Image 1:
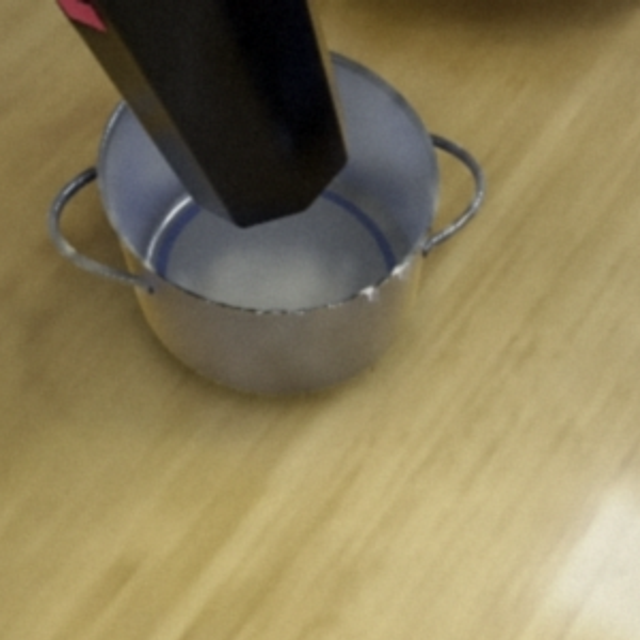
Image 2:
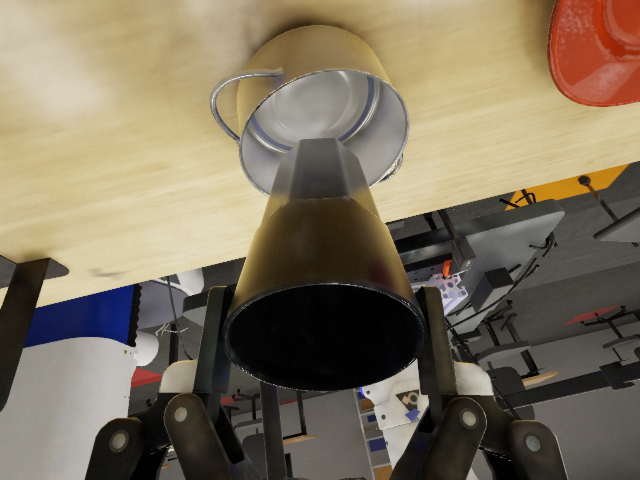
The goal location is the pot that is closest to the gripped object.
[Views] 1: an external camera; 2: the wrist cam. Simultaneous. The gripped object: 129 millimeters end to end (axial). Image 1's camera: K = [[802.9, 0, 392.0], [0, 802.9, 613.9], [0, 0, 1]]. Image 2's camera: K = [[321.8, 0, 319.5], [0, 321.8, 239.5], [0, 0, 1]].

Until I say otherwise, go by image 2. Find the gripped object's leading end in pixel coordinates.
(319, 174)

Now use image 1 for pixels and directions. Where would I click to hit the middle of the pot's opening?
(272, 168)

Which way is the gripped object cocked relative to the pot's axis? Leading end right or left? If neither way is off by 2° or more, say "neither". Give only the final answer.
Right

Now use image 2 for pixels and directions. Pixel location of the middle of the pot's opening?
(326, 152)

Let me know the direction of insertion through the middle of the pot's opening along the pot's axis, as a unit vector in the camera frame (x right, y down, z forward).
[-0.20, -0.83, 0.52]

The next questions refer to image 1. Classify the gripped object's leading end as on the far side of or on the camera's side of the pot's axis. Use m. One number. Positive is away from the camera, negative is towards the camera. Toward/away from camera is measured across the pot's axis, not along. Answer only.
-0.0098

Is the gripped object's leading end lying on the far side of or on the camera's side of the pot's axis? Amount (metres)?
Camera's side, 0.0098 m

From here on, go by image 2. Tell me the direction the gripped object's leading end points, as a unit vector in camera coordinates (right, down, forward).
[-0.02, -0.66, 0.75]

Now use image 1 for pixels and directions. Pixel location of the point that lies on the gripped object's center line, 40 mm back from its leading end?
(216, 41)

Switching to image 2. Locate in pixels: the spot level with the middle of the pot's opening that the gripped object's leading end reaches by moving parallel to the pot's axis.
(316, 161)

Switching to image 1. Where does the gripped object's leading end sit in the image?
(270, 161)

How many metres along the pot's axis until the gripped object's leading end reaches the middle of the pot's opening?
0.0125 m

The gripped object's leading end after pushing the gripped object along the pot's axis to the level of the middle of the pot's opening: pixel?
(272, 191)

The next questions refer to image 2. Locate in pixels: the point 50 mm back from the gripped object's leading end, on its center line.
(321, 219)

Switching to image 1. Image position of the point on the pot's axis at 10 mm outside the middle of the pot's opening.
(270, 143)

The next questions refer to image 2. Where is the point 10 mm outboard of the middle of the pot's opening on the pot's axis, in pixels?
(329, 162)

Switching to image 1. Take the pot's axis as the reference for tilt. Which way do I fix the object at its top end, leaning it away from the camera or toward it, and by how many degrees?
Toward the camera, 5°
